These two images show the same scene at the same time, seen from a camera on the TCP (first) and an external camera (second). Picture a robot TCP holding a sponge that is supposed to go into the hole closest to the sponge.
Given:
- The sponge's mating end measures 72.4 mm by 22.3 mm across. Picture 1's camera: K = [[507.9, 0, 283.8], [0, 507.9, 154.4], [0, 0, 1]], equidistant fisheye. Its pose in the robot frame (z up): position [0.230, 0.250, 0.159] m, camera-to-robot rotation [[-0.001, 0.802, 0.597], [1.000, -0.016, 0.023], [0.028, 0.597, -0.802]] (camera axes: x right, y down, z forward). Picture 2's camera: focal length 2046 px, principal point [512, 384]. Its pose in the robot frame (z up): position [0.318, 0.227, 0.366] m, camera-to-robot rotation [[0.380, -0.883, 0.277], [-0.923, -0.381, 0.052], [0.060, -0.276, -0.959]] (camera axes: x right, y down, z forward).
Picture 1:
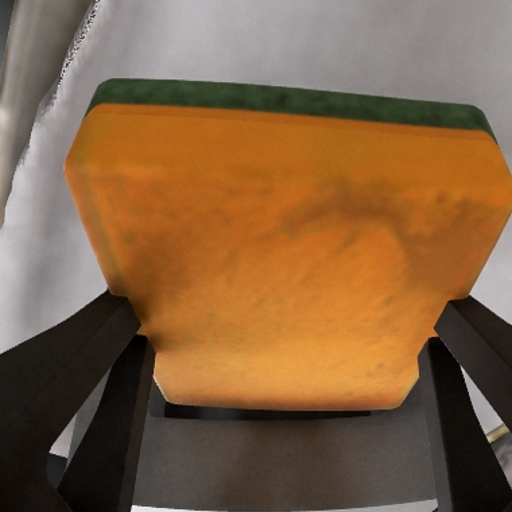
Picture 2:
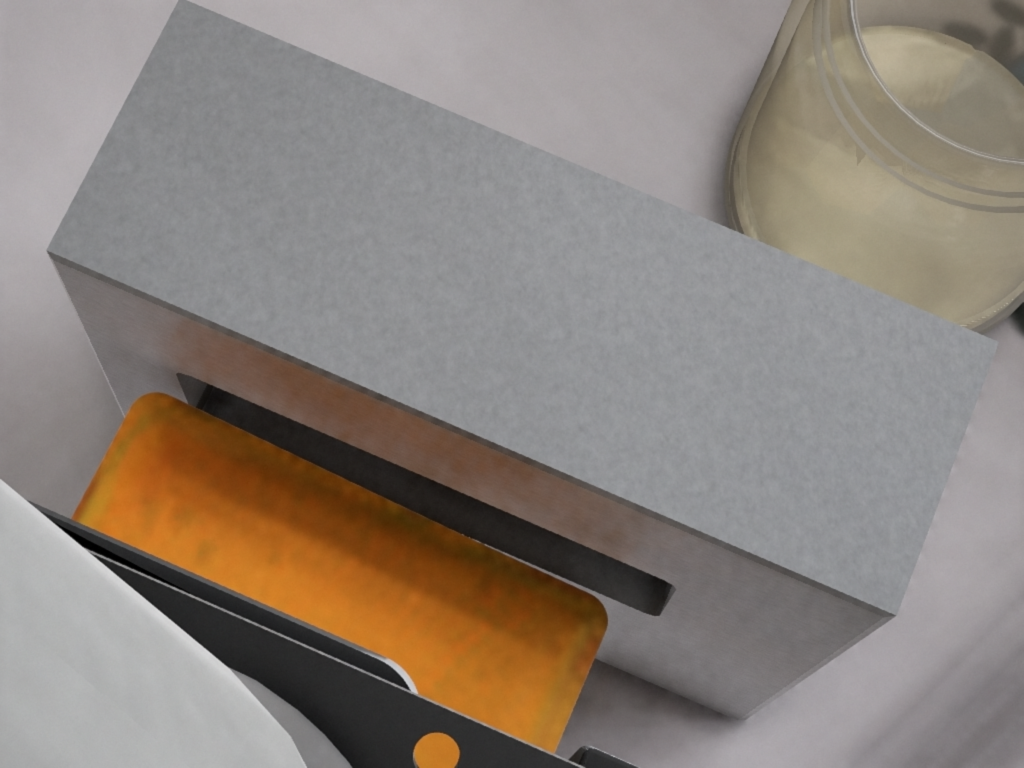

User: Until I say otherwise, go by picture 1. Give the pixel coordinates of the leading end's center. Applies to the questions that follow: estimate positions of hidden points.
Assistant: [283, 380]
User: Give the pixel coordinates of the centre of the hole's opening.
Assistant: [266, 385]
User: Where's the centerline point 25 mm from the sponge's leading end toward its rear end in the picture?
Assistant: [286, 348]
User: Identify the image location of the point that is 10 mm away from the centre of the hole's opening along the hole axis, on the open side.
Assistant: [266, 370]
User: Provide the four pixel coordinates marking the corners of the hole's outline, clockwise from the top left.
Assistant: [155, 350], [377, 348], [387, 415], [145, 416]
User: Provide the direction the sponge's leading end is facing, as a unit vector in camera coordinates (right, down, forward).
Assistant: [-0.03, 0.72, 0.69]
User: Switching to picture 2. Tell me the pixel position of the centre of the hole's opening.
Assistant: [424, 497]
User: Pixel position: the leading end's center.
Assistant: [375, 513]
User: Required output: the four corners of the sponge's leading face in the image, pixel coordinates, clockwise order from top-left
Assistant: [150, 381], [614, 597], [586, 637], [152, 435]
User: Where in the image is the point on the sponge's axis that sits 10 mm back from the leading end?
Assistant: [344, 574]
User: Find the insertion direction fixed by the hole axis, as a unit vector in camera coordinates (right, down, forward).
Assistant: [0.39, -0.88, 0.28]
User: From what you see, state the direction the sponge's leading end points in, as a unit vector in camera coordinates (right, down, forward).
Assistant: [0.39, -0.83, 0.39]
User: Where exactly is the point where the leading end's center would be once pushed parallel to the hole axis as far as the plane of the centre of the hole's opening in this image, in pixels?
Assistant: [389, 481]
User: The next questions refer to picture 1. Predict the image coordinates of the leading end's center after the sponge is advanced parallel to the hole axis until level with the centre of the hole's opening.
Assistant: [283, 387]
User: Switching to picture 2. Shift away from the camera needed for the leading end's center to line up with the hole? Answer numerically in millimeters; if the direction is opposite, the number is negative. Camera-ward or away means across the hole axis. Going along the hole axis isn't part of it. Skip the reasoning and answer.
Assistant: +0.2
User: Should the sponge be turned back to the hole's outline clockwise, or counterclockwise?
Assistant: counterclockwise
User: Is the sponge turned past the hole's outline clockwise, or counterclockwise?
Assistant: clockwise
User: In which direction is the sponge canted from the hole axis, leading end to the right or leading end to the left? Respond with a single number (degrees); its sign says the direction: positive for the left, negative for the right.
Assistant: -1.5
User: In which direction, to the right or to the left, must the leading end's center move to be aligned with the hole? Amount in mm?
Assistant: 5.4 mm right
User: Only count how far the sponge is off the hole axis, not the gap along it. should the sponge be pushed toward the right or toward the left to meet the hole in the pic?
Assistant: toward the right
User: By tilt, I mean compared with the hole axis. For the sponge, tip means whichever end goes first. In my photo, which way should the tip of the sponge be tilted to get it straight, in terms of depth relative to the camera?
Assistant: Toward the camera
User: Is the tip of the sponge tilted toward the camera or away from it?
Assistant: away
